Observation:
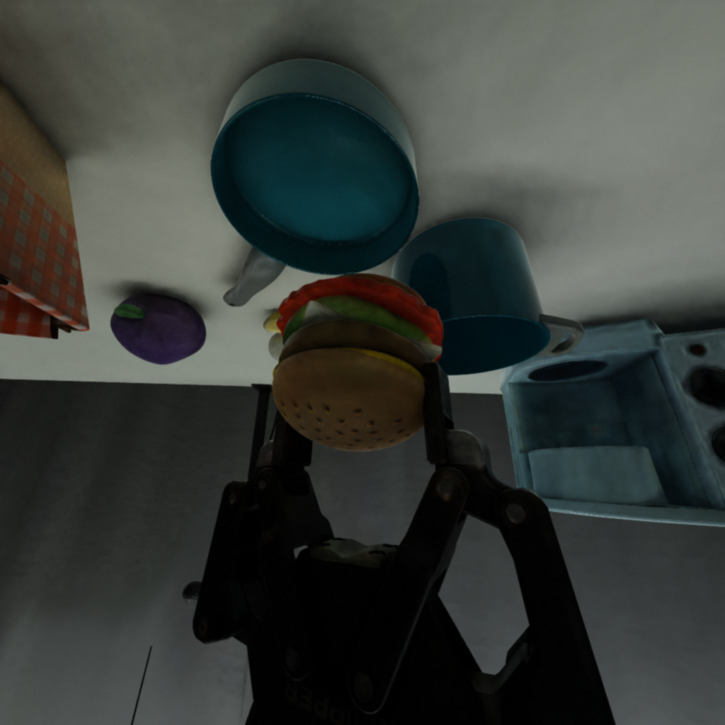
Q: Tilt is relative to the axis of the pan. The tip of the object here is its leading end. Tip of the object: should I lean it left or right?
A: Left.
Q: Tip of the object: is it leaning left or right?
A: Right.
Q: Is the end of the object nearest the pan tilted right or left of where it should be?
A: right
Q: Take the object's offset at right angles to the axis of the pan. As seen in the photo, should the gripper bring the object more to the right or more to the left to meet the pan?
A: It should bring it more to the left.
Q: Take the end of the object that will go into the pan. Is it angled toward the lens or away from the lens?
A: Away from the lens
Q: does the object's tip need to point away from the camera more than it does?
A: no
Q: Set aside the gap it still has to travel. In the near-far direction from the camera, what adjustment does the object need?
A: Move it nearer the camera.
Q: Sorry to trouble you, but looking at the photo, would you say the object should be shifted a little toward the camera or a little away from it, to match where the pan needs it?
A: toward
